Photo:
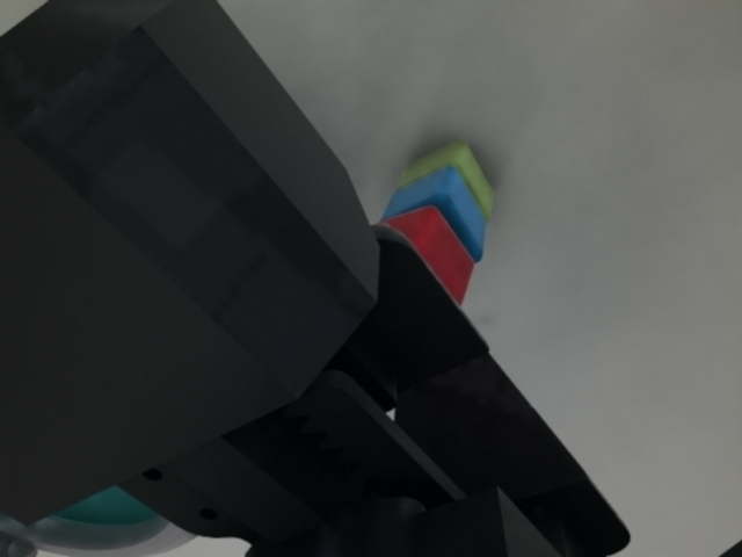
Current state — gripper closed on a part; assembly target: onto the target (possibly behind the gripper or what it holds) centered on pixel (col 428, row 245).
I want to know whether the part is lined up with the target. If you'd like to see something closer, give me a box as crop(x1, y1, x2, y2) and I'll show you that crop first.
crop(350, 90, 560, 300)
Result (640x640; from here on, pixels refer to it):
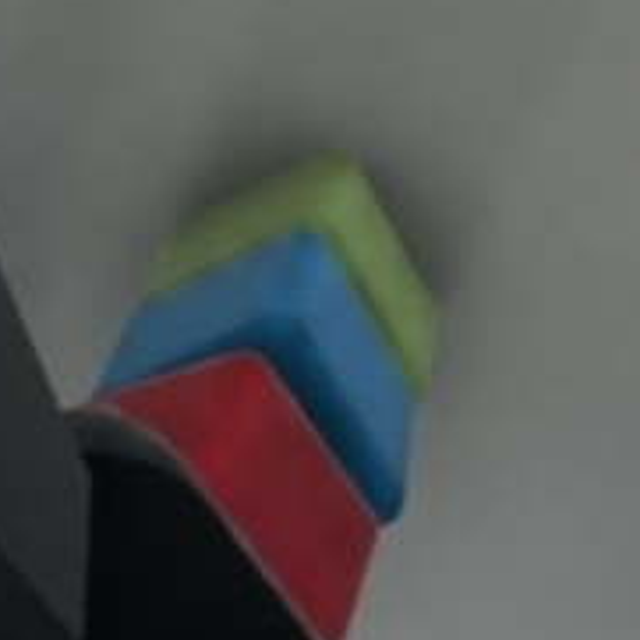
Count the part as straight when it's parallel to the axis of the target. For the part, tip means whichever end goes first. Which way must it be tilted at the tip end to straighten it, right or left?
left
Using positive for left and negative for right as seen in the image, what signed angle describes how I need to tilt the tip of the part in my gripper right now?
3.9°
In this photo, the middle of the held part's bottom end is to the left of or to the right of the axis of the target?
Left
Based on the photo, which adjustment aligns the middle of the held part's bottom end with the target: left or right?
Right
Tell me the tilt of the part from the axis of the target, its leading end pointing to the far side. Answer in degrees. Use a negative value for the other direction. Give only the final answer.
-16.2
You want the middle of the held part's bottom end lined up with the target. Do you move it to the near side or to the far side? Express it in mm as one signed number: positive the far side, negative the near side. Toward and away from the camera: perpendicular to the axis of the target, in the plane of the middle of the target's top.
5.4
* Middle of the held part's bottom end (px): (215, 465)
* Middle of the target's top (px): (238, 471)
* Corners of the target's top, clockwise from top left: (75, 419), (284, 321), (404, 523), (197, 606)
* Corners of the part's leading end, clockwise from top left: (44, 407), (260, 335), (391, 524), (177, 575)
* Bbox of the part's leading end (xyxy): [44, 335, 391, 575]
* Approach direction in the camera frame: [0.22, -0.53, 0.82]
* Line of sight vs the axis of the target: 30.3 degrees
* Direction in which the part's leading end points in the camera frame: [0.34, -0.71, 0.62]
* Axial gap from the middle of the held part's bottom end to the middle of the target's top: 9.4 mm
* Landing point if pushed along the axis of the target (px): (230, 420)
